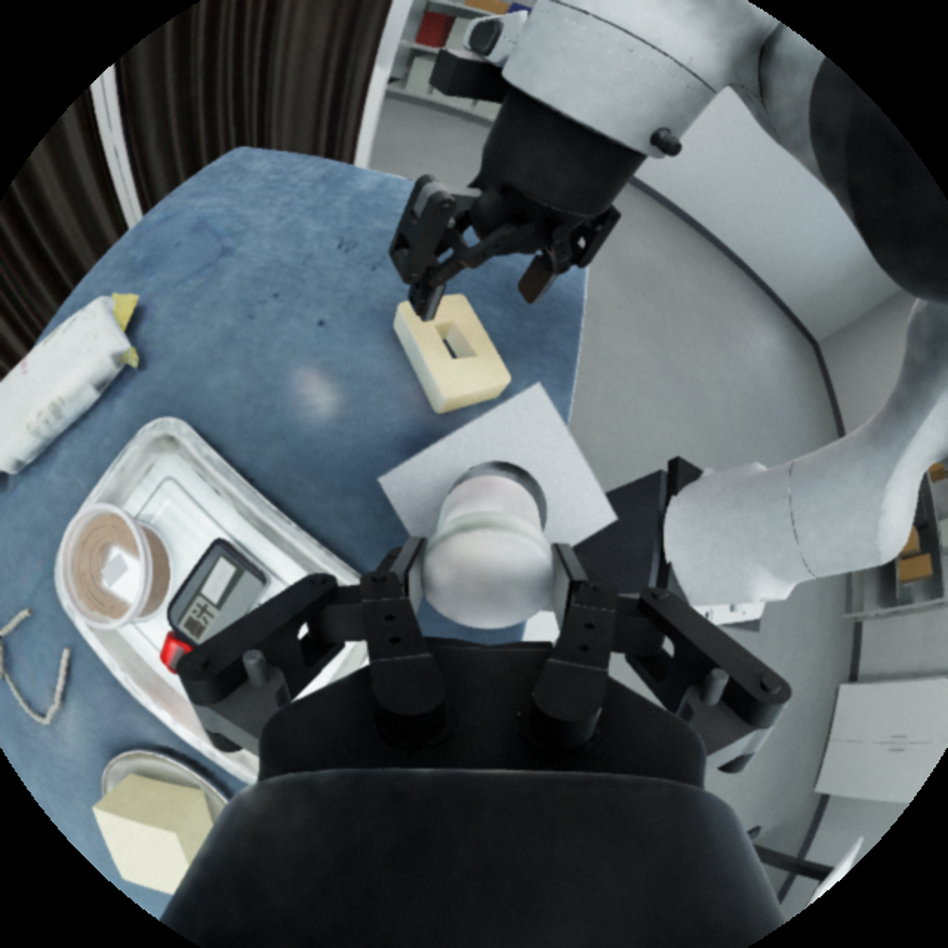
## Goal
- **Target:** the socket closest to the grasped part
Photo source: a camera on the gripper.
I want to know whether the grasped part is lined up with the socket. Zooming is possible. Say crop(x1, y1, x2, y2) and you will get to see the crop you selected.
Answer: crop(390, 420, 570, 600)
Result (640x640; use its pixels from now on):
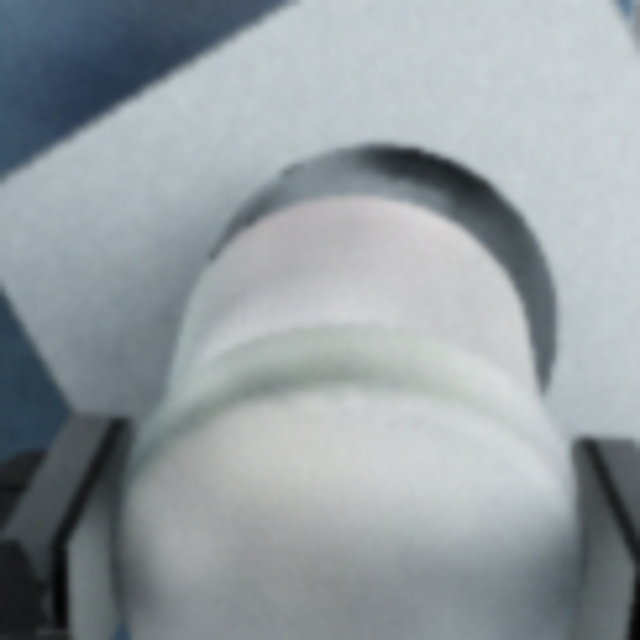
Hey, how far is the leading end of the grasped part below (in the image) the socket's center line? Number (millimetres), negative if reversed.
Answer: 0.8
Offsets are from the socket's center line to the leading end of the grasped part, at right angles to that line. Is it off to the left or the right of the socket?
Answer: left
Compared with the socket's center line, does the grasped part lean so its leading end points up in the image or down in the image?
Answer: Up
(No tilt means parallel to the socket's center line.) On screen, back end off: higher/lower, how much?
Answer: Lower, 24°
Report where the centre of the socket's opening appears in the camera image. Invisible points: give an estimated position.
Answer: (377, 328)
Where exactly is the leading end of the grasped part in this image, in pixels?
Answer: (355, 343)
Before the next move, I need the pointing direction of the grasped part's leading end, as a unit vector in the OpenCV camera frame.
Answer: [0.05, -0.44, 0.90]
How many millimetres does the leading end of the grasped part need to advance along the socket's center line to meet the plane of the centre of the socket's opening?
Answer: Can't tell exactly when looking along the axis: roughly 1 to 22 mm. A side view would settle it.
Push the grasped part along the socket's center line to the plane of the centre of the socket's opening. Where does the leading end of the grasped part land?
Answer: (357, 333)
